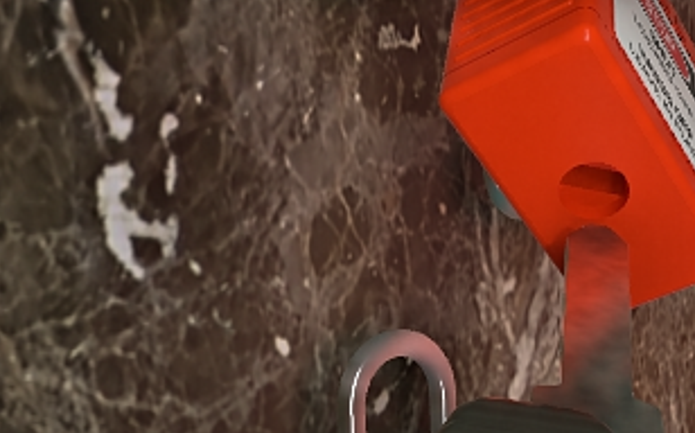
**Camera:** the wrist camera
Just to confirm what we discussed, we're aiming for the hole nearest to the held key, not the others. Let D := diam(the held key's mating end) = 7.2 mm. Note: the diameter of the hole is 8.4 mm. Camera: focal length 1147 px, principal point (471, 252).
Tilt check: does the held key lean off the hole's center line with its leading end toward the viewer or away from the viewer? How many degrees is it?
5° away
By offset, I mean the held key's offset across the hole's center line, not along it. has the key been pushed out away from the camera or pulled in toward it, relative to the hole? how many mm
pushed out away from the camera, 5 mm
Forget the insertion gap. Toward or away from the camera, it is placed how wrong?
Too far away from the camera
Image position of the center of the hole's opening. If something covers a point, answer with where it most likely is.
(593, 191)
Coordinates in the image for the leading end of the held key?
(597, 231)
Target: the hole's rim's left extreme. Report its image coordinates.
(557, 191)
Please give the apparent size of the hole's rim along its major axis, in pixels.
72
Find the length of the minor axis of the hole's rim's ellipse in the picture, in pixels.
57
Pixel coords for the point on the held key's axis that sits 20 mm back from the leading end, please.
(596, 340)
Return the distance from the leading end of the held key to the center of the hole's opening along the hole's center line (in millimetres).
2
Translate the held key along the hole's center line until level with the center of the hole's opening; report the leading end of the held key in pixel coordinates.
(597, 223)
